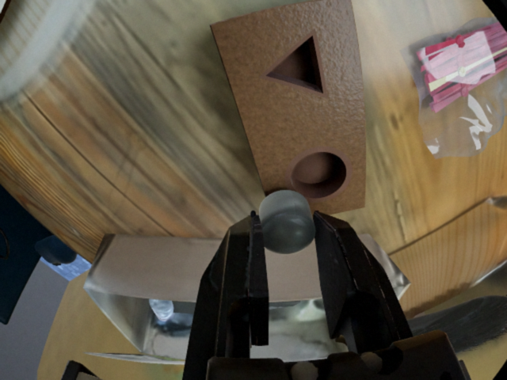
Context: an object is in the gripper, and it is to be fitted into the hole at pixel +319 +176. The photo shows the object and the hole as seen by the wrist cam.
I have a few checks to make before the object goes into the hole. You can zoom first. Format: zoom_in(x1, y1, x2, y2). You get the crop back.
zoom_in(200, 110, 390, 300)
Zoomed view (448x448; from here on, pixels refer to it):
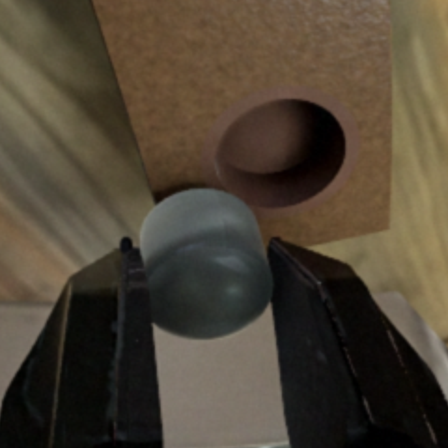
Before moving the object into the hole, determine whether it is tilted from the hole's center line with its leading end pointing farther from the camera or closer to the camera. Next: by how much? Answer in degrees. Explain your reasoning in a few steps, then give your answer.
Leading end at (199, 237)
10 mm back along its center line: (204, 272)
If it were straight, that would be at (203, 277)
The difference has a component of 4.7 px closer to the camera
At about 3.96 px/mm, that's 4.7 / 3.96 = 1.2 mm
Its rear end leans asin(1.2 / 10) = 7° that way, so its leading end points farther from the camera
So: farther, 7°
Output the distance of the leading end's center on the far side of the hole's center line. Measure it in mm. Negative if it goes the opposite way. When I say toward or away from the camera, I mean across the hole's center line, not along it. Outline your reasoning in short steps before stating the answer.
Leading end at (199, 237), hole at (281, 157)
Gap along the axis ≈ 3.8 mm
Pushed straight in, it lands at (197, 223)
Its miss has a component of 47.5 px farther from the camera
Scale that way ≈ 4.23 px/mm
Offset = 47.5 / 4.23 = 11.2 mm
So: 11.2
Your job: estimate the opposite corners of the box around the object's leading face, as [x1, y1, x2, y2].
[140, 186, 258, 282]
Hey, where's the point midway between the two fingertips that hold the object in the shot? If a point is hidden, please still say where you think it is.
(200, 252)
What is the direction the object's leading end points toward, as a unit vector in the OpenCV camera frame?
[0.02, -0.53, 0.85]
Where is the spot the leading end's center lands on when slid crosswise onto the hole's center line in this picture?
(286, 170)
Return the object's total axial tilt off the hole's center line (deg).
7°
